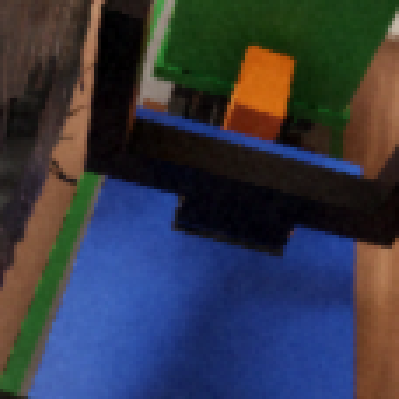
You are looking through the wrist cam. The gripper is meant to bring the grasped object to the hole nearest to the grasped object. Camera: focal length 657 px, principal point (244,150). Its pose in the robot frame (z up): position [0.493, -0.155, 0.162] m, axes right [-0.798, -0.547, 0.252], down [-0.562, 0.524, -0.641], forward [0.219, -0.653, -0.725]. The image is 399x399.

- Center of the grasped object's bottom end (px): (231,223)
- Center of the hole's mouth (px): (231,220)
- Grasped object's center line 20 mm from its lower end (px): (259,153)
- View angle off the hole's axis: 37.5 degrees
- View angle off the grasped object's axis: 37.3 degrees
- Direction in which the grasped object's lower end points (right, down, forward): [-0.24, 0.64, 0.72]
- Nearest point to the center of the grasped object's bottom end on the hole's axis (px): (249,178)
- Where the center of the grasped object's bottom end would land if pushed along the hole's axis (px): (214,264)

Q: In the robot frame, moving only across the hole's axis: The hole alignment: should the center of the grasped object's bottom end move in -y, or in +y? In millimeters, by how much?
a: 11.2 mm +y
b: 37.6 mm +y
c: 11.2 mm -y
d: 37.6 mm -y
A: c

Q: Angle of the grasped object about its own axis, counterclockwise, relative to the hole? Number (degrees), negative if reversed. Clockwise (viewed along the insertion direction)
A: -0.3

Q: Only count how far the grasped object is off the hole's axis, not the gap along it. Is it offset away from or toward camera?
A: Toward

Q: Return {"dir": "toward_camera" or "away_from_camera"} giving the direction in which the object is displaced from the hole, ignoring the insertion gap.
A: {"dir": "toward_camera"}

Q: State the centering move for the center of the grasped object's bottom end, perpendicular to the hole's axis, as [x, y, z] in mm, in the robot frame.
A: [3.5, -11.2, 0.0]

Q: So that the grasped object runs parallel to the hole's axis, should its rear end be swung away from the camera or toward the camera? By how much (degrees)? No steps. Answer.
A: 0.0 degrees
